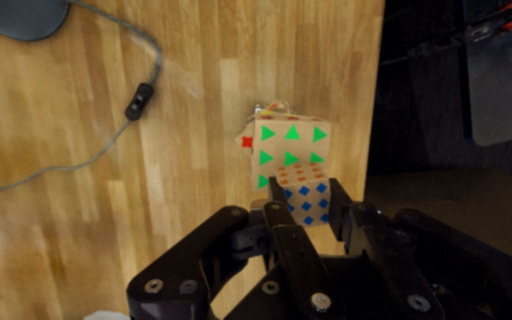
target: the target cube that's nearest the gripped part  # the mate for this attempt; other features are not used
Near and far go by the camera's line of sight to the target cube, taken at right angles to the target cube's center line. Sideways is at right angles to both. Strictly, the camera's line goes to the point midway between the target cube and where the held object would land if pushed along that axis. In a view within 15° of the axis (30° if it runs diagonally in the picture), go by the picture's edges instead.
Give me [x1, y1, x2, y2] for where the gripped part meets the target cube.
[210, 70, 380, 240]
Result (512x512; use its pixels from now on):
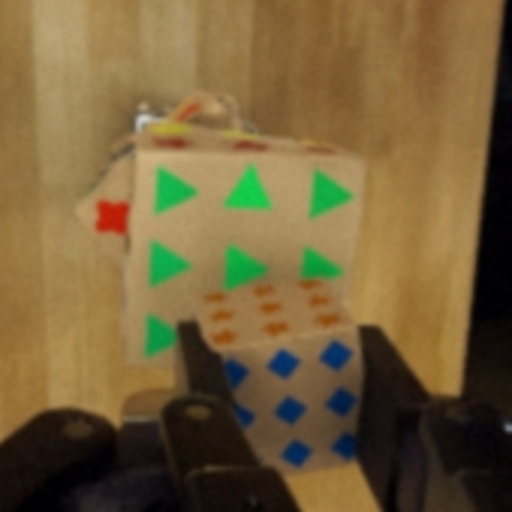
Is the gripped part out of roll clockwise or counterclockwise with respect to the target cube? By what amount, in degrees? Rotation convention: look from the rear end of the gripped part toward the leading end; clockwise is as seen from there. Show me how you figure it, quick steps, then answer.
Across its leading end, its midline runs from [200, 353] to [331, 334]
Matched to the target cube, that would run from [200, 341] to [331, 347]
So it's rolled about 12° counterclockwise
Answer: Counterclockwise, 12°
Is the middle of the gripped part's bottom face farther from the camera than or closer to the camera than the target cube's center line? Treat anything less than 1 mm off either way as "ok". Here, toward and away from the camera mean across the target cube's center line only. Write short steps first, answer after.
Leading end at [265, 344], target cube at [241, 267]
Gap along the axis ≈ 16.6 mm
Pushed straight on, it lands at [257, 320]
Its miss has a component of 55.4 px farther from the camera
Scale that way ≈ 3.89 px/mm
Offset = 55.4 / 3.89 = 14.2 mm
Answer: Farther
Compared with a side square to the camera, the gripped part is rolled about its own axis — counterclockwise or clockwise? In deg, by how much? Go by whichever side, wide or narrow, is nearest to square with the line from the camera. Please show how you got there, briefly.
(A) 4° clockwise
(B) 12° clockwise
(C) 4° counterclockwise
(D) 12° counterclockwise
Across its leading end, its midline runs from [200, 353] to [331, 334]
Square to the camera, that would run from [204, 365] to [328, 321]
So it's rolled about 12° clockwise
Answer: B
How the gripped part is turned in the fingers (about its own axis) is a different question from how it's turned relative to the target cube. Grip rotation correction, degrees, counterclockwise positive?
-11°
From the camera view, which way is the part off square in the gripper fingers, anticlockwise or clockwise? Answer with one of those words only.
anticlockwise
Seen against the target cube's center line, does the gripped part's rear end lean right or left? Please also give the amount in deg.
0°
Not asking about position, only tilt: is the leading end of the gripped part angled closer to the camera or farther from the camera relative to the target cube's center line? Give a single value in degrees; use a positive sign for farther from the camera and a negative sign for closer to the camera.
-4
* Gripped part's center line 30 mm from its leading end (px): [290, 409]
